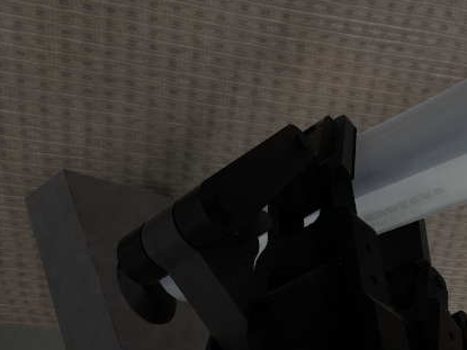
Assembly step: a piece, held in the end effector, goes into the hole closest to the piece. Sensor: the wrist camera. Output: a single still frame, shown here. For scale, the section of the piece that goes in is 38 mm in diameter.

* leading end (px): (186, 263)
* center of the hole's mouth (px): (147, 286)
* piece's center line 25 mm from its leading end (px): (218, 249)
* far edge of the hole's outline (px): (166, 274)
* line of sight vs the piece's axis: 38 degrees
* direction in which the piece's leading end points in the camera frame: [-0.75, 0.39, 0.54]
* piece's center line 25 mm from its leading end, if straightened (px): (225, 236)
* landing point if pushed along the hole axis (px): (158, 282)

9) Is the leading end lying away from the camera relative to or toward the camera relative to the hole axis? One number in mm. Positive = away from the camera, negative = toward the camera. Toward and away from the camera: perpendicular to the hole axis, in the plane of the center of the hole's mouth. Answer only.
+10

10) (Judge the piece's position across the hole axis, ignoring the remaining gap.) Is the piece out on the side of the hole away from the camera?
Yes

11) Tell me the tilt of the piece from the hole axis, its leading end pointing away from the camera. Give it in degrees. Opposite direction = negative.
+24

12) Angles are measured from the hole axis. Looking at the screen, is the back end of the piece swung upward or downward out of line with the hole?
downward

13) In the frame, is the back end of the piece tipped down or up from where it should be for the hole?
down
